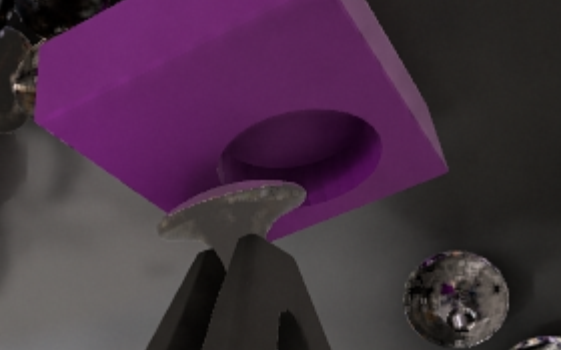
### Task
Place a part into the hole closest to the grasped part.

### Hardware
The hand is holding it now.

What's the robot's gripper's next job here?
Tilt the part's tail end 6° to the left and 21° toward the viewer, pivoting on its leading end. Move the part 15.6 mm to the right and 1.5 mm away from the viewer. Then push it straight in.
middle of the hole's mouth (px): [300, 163]
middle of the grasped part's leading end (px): [226, 188]
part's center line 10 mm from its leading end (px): [238, 237]
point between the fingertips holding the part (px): [246, 251]
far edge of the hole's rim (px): [304, 206]
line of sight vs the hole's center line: 55°
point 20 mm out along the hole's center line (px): [317, 248]
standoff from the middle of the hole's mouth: 4.4 mm
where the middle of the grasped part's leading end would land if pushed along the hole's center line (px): [224, 170]
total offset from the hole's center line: 15.7 mm
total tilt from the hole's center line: 22°
